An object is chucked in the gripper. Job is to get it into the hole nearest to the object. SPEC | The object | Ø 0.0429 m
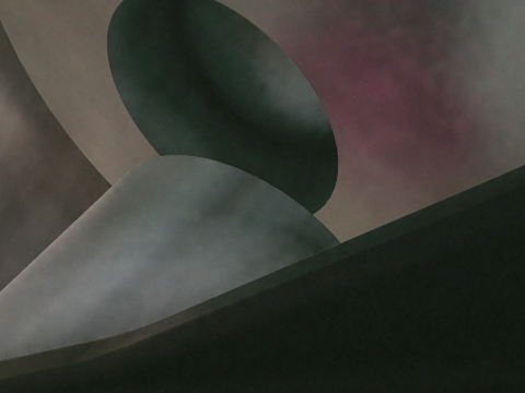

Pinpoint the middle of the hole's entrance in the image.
(213, 119)

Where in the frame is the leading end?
(237, 277)

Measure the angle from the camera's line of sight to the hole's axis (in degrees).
57

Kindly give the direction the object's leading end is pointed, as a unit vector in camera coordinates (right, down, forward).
[0.57, -0.65, 0.50]

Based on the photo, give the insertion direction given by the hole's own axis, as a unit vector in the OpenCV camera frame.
[0.61, -0.71, 0.35]

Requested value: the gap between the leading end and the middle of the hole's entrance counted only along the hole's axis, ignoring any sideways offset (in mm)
18.6

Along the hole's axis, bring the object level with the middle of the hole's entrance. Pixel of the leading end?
(307, 190)

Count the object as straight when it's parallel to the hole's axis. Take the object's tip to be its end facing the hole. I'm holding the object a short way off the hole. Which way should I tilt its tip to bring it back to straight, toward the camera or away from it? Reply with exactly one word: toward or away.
toward
